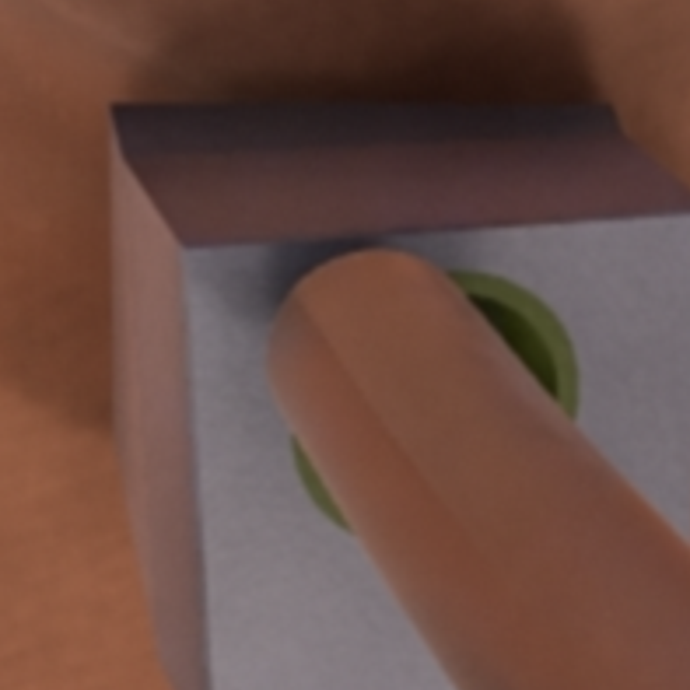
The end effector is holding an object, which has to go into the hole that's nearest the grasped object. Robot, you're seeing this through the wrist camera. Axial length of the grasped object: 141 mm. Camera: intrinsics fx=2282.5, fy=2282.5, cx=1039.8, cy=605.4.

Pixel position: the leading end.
(366, 344)

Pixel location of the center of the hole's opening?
(439, 413)

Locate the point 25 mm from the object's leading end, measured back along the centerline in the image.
(446, 448)

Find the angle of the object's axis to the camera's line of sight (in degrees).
24°

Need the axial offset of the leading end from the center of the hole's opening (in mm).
6.6 mm

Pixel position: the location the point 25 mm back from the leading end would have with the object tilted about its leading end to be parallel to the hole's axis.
(456, 460)

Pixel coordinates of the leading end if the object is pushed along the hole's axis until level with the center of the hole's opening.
(345, 317)

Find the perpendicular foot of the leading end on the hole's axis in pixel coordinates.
(461, 441)

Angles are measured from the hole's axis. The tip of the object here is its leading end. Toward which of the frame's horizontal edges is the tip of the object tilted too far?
Toward the bottom edge

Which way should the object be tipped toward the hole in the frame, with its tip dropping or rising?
rising

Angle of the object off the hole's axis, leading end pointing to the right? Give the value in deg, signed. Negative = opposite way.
1

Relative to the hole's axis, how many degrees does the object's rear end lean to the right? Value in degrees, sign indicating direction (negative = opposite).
-1

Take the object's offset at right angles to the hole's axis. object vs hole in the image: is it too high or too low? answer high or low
high

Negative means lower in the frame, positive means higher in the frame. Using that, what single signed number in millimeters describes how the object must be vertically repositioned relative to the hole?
-11.5 mm

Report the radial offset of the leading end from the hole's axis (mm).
13.5 mm
